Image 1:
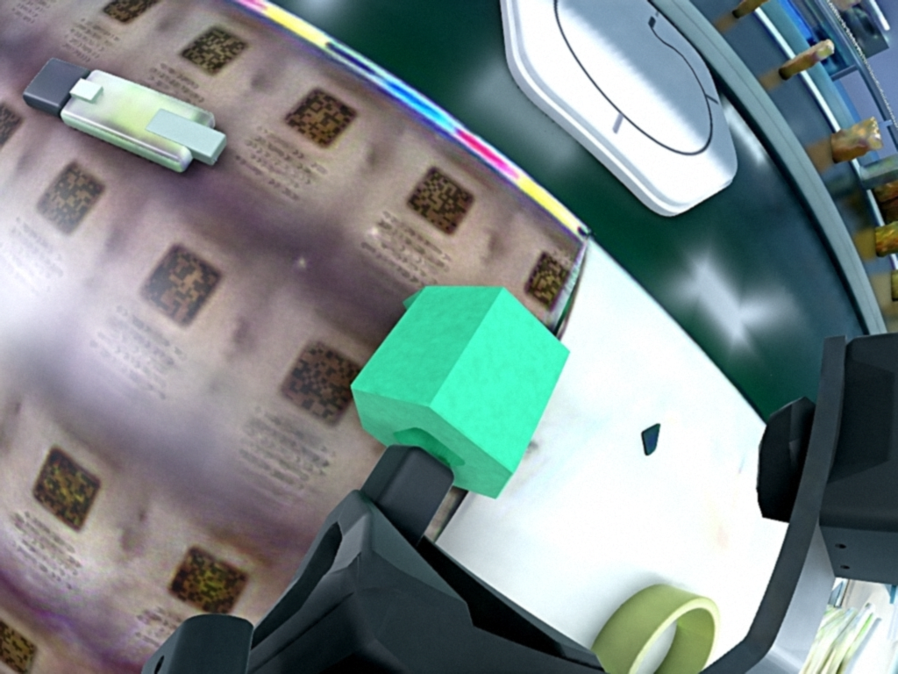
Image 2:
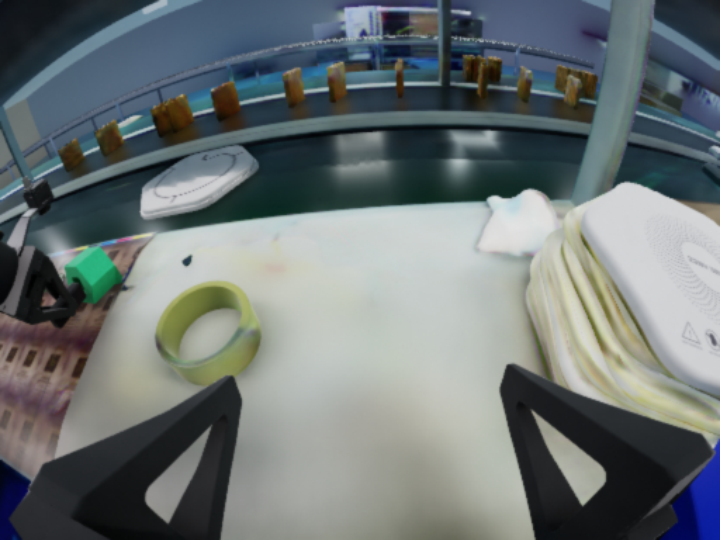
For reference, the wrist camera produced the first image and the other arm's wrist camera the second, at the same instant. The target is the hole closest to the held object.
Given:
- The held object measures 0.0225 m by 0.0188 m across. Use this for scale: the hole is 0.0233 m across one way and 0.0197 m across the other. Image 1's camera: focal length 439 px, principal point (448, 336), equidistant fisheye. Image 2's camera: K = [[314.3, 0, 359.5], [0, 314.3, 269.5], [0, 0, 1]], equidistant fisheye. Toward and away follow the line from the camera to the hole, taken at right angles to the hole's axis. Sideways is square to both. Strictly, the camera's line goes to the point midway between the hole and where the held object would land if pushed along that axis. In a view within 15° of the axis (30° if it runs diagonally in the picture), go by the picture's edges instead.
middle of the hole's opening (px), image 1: (427, 448)
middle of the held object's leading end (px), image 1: (424, 455)
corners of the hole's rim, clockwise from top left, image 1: (389, 433), (419, 425), (470, 464), (433, 467)
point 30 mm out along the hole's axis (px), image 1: (376, 530)
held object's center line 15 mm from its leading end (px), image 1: (400, 495)
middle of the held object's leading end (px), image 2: (80, 288)
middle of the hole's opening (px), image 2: (78, 285)
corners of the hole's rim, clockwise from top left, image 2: (71, 277), (78, 277), (86, 293), (79, 293)
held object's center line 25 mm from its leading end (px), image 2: (68, 302)
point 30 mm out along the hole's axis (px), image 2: (63, 300)
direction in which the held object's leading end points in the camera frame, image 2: [0.06, -0.61, 0.79]
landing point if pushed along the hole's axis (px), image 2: (80, 288)
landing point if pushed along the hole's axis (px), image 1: (426, 452)
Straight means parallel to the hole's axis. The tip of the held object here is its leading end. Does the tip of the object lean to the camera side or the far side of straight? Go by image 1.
It leans to the camera side, by 5°.
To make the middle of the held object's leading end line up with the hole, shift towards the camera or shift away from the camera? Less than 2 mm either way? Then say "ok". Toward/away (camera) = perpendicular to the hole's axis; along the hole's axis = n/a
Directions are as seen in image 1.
towards
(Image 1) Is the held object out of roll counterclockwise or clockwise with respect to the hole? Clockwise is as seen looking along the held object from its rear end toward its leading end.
clockwise
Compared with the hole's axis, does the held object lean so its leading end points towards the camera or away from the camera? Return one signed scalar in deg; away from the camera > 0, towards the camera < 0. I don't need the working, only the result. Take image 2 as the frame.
0
